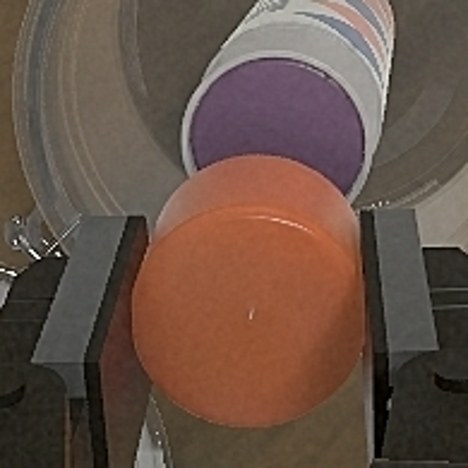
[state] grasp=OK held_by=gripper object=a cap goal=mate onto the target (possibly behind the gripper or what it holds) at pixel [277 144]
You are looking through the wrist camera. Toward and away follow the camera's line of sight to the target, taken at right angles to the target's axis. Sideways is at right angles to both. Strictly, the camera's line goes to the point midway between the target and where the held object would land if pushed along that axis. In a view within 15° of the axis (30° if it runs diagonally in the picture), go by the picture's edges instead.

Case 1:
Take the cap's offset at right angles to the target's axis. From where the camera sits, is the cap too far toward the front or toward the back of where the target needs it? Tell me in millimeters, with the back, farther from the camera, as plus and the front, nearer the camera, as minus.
+13.2 mm
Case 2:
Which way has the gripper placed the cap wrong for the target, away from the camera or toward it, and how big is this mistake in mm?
Away from the camera, 13.2 mm.
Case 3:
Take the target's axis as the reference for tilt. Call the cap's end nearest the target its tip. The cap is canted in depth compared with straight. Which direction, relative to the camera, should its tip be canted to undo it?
Toward the camera
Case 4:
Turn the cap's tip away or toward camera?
toward
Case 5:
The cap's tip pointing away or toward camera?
away
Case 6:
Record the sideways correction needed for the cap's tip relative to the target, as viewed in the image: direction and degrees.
Right, 3°
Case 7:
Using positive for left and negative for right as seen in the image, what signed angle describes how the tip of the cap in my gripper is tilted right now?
3°
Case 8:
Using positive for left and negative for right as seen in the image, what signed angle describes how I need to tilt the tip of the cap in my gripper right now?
-3°
